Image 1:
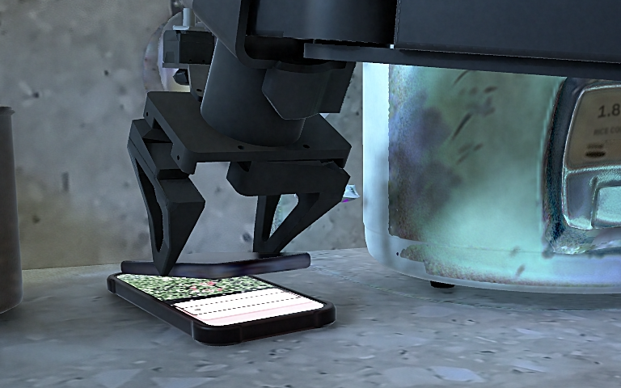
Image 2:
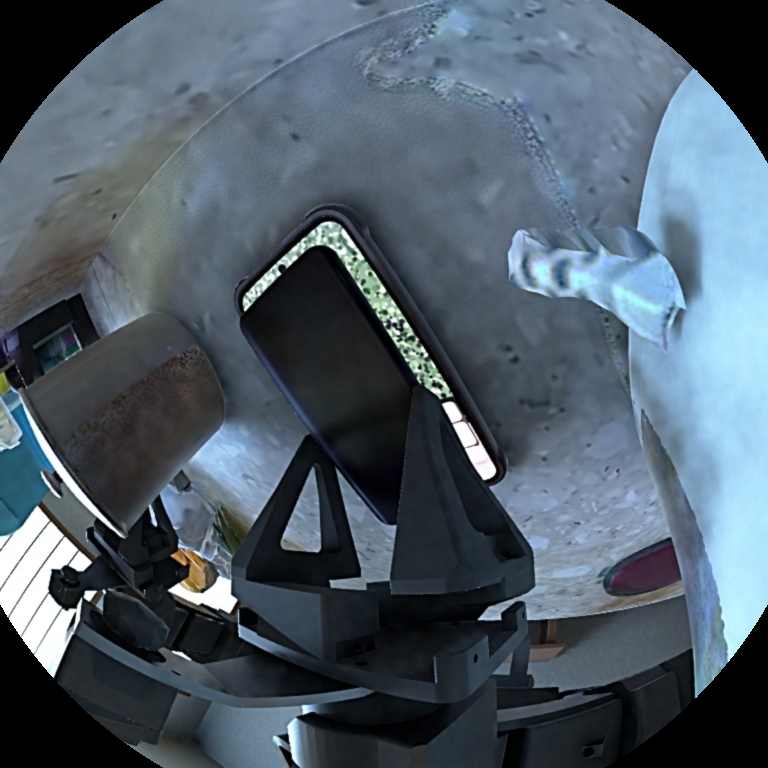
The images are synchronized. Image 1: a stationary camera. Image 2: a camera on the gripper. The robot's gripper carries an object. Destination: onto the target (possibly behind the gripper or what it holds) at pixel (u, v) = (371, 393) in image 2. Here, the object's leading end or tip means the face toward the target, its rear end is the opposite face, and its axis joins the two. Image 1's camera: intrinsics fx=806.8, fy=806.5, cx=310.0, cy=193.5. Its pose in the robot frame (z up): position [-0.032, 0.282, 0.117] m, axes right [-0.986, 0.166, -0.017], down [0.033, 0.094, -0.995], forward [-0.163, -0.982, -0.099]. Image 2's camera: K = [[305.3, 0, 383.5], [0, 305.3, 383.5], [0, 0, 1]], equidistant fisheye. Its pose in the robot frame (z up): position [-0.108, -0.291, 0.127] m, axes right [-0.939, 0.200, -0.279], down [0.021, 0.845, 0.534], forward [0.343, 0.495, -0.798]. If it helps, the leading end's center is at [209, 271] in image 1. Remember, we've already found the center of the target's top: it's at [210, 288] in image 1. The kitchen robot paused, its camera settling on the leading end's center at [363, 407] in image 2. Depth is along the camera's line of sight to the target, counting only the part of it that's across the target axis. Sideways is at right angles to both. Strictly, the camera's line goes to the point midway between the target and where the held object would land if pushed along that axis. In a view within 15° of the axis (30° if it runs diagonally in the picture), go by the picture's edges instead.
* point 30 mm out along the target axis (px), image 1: [209, 241]
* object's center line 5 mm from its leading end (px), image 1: [208, 263]
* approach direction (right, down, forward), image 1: [0.02, 0.99, 0.10]
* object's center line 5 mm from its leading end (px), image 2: [359, 412]
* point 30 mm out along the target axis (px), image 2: [349, 432]
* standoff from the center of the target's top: 11 mm
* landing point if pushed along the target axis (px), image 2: [370, 393]
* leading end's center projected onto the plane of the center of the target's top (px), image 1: [209, 289]
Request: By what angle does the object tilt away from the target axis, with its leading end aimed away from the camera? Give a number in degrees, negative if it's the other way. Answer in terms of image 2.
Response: 4.4
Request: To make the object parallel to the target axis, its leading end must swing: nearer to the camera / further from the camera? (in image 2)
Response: nearer
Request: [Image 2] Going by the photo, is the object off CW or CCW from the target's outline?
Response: It's off 1.5° CCW.
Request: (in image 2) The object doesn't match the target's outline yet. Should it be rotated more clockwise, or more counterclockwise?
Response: It should be rotated more clockwise.
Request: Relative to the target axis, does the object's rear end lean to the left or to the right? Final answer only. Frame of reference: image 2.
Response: left
